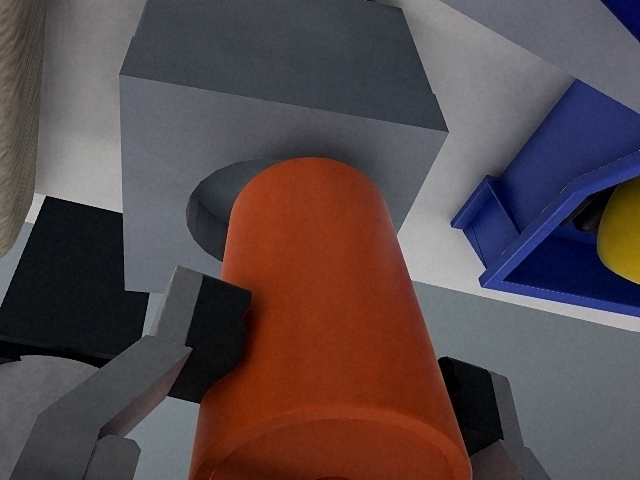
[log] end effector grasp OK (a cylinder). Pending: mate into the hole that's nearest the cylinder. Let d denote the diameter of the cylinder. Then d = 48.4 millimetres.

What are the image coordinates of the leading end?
x=310, y=229
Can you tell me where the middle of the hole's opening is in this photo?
x=266, y=221
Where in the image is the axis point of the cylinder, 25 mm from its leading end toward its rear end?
x=313, y=279
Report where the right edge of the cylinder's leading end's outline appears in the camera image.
x=389, y=227
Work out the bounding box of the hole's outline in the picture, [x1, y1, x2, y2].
[186, 159, 344, 270]
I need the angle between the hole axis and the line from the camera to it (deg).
46
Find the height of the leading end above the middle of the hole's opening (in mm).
13.6
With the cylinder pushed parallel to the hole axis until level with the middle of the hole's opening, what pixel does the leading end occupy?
x=307, y=198
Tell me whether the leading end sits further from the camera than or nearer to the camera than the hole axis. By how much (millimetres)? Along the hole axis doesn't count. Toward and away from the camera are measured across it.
9.7 mm nearer
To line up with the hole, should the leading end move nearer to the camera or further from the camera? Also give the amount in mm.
9.7 mm further
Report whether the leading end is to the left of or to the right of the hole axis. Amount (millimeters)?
13.6 mm right
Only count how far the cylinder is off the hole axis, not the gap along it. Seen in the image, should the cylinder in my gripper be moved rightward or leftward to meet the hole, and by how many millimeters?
Leftward, 13.6 mm
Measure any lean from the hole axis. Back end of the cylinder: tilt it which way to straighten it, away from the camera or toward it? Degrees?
Away from the camera, 15°
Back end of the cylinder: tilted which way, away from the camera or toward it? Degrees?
Toward the camera, 15°
